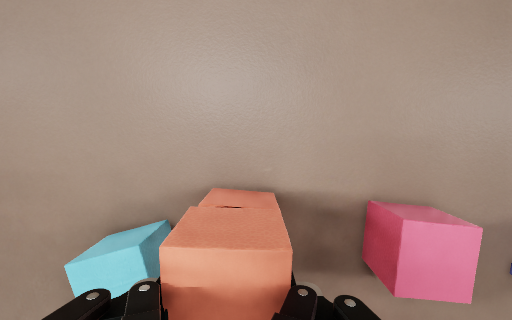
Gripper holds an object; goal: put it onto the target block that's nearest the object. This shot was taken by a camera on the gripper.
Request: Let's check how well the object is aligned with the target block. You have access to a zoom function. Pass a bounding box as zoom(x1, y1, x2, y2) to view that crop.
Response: zoom(140, 120, 340, 320)
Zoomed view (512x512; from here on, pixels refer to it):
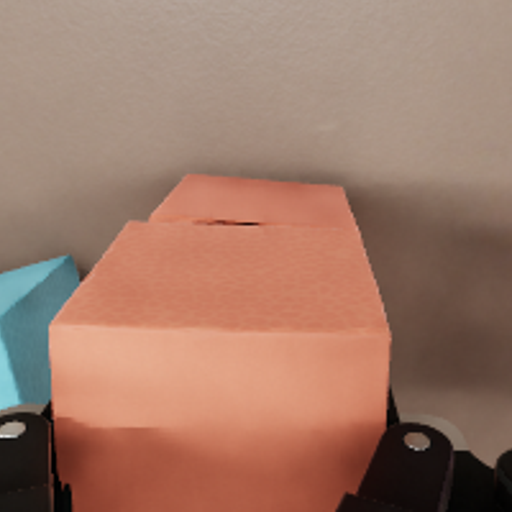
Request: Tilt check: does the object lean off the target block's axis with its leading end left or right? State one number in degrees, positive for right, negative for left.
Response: -1
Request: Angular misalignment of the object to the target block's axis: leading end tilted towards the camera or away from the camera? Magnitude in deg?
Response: Towards, 3 degrees
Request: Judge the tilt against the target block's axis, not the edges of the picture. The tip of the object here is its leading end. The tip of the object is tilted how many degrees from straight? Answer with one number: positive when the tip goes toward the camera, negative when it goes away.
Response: +3°
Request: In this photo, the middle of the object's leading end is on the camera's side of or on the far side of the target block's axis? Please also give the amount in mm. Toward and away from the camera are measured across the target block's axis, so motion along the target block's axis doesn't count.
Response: Camera's side, 5 mm
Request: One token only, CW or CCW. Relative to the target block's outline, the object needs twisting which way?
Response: CW
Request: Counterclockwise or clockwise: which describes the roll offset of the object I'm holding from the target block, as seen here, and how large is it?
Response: Counterclockwise, 5°.
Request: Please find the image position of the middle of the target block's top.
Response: (243, 329)
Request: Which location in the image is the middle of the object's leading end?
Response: (243, 327)
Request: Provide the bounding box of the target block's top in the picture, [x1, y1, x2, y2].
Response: [131, 211, 359, 444]
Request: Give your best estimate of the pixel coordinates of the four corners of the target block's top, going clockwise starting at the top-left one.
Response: (148, 211), (359, 232), (336, 444), (131, 424)
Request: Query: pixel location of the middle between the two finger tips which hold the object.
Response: (238, 372)
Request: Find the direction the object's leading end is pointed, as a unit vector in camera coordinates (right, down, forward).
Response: [0.00, -0.14, 0.99]
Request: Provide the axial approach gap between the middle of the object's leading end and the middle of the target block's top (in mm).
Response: 9 mm
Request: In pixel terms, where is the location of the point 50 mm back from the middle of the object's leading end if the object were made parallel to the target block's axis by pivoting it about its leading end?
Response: (220, 439)
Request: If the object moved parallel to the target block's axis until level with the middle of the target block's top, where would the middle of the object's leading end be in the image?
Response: (246, 313)
